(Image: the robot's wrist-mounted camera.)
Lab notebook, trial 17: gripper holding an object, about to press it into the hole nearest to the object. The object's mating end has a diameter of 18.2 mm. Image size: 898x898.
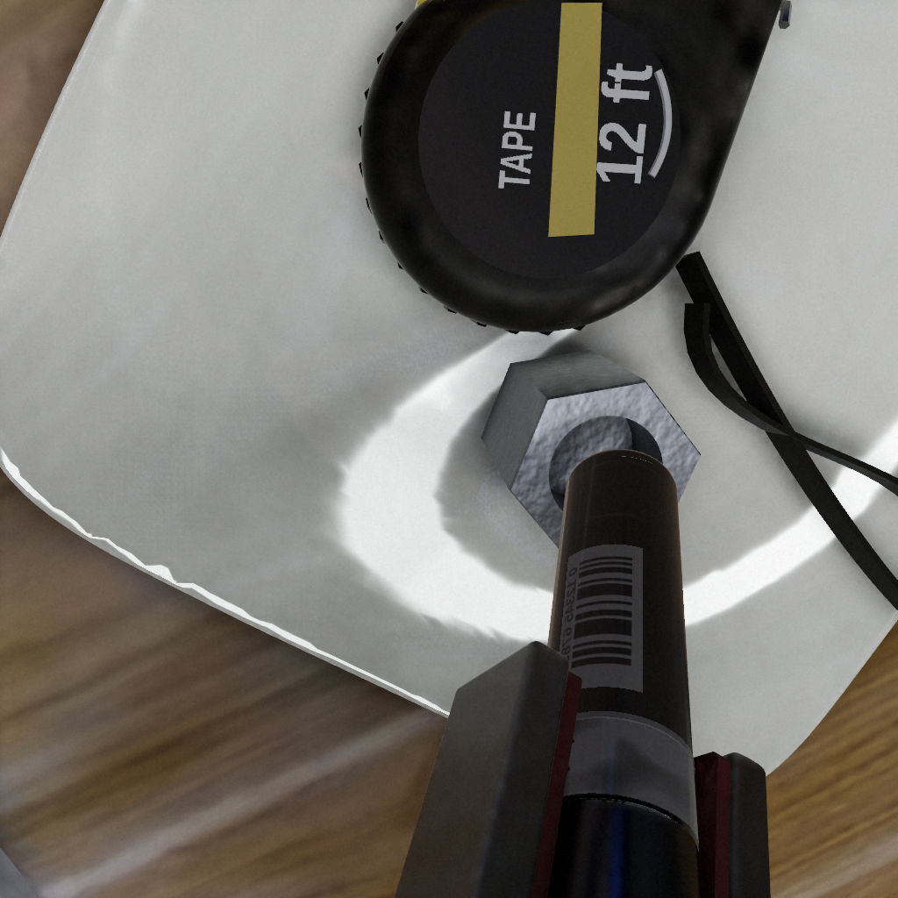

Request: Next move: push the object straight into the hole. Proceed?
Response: Not yet. Swing the object's back end 15° to the right and 23° toward the top of the picture, pivoting on its leading end. Then guide it straight in.
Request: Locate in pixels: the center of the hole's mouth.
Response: (606, 472)
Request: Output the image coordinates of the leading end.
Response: (620, 488)
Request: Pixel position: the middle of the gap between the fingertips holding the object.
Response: (607, 732)
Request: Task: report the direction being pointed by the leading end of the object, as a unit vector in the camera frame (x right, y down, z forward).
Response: [0.18, -0.61, 0.77]
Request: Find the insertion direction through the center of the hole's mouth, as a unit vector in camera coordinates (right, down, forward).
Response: [-0.09, -0.26, 0.96]
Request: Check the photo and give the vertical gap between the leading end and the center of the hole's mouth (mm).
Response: 11.0 mm
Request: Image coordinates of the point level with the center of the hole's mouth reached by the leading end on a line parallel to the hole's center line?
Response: (602, 470)
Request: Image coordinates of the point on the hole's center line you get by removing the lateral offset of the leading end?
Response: (624, 491)
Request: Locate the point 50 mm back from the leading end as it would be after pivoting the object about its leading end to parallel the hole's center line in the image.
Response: (756, 629)
